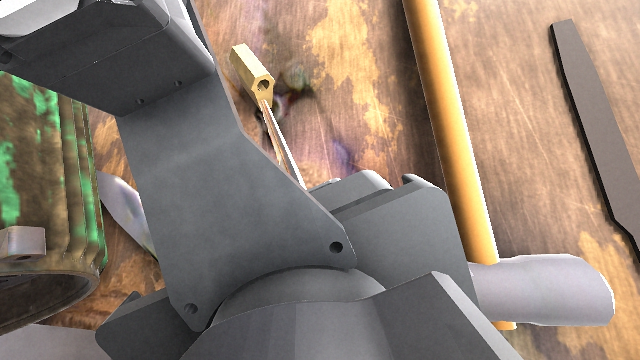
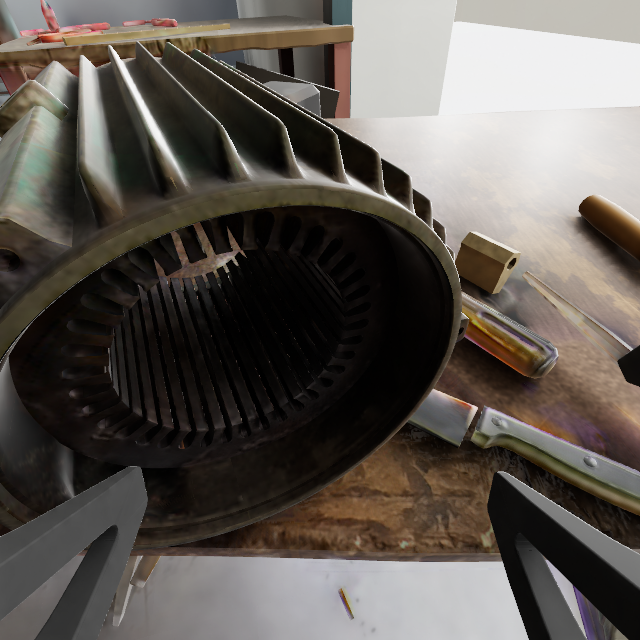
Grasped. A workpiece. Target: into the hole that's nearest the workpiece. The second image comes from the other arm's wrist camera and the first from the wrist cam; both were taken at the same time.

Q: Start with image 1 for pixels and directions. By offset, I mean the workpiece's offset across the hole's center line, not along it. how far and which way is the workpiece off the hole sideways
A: 8.6 mm left
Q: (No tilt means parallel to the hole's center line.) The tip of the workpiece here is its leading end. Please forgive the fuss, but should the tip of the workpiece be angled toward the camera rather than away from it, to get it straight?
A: No
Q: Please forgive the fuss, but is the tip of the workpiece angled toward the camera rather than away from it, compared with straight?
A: Yes
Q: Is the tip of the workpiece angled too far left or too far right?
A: Too far right
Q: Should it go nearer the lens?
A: No
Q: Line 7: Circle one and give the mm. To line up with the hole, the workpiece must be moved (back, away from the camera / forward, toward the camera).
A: Back, away from the camera, 3.7 mm
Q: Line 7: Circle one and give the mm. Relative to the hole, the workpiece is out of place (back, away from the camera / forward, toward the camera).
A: Forward, toward the camera, 3.7 mm
